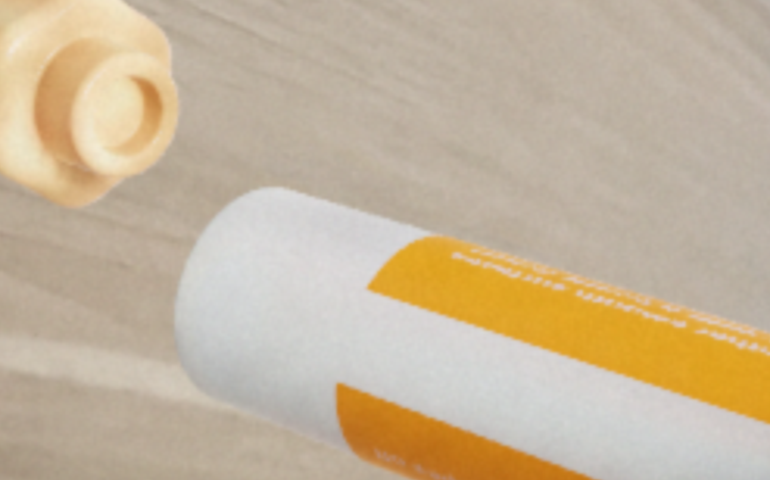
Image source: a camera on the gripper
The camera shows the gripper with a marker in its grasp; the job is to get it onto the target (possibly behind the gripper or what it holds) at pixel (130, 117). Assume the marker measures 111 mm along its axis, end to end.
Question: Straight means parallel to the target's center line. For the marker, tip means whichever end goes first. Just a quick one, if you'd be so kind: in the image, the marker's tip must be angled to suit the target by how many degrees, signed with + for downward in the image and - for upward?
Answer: -4°
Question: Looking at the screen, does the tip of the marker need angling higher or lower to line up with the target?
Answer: Higher
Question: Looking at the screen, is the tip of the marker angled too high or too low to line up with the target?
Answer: Too low
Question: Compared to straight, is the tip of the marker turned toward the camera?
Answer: Yes
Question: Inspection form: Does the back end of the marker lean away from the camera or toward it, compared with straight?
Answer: The back end leans 4° away from the camera.
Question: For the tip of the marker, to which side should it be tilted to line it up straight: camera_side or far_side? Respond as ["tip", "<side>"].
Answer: ["tip", "far_side"]
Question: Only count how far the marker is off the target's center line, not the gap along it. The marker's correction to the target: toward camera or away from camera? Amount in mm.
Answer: Toward camera, 4.2 mm.
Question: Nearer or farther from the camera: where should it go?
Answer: nearer
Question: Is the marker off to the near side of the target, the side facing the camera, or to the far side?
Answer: far
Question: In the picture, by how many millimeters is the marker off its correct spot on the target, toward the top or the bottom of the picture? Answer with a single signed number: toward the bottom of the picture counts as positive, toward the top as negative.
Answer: +9.2 mm
